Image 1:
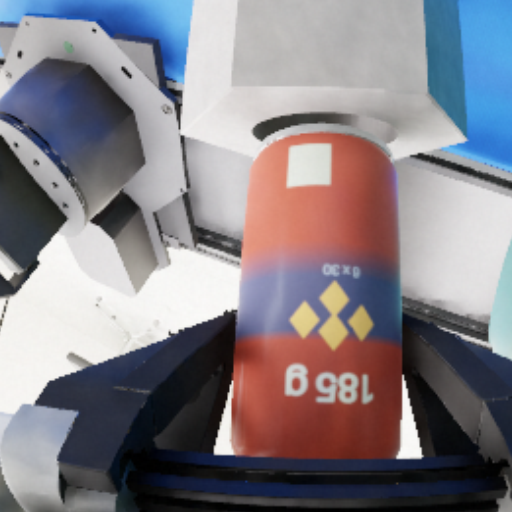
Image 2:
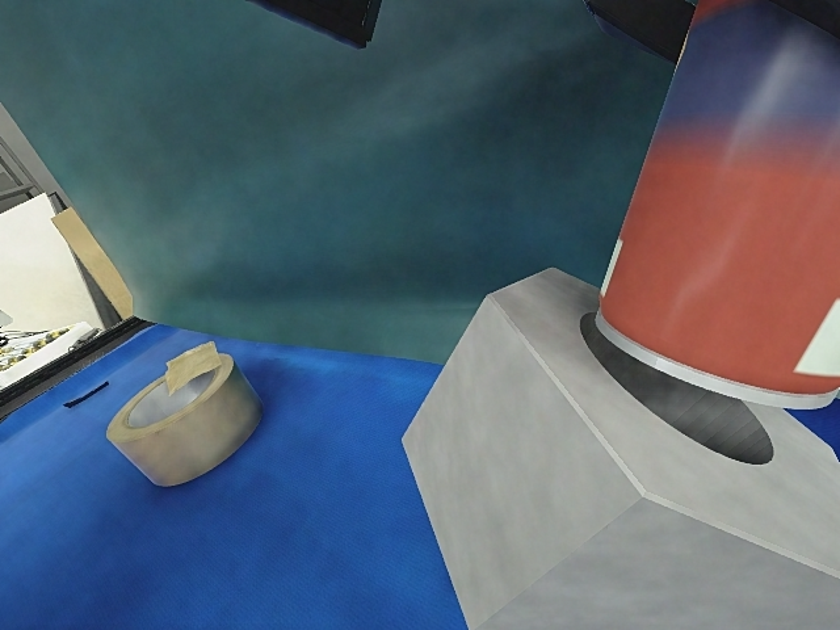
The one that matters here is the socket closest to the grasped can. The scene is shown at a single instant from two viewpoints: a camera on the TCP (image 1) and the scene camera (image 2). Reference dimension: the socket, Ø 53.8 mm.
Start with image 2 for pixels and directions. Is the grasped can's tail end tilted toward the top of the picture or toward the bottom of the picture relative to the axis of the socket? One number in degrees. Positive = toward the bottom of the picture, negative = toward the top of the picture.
-17.3
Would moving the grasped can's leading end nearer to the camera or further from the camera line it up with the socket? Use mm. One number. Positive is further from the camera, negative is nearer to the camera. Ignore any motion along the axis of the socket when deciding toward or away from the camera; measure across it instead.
0.2
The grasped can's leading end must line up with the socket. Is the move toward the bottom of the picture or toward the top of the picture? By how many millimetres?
Up, 0.3 mm
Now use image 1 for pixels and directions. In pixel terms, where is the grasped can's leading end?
(323,162)
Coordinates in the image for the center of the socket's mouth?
(324,134)
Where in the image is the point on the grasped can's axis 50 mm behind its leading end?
(319,296)
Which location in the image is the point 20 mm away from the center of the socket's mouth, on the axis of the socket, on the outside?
(324,188)
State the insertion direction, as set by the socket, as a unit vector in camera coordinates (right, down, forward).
[0.02, -1.00, 0.03]
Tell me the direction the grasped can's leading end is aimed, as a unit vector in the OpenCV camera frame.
[0.03, -0.94, 0.33]
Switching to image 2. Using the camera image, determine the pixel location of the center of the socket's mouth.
(669,374)
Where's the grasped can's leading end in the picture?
(698,347)
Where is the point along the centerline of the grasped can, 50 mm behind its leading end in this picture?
(799,133)
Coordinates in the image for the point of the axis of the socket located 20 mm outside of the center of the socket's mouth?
(727,317)
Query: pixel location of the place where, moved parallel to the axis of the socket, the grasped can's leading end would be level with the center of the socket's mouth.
(669,375)
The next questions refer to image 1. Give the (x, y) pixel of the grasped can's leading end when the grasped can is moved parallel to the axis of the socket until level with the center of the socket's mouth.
(324,135)
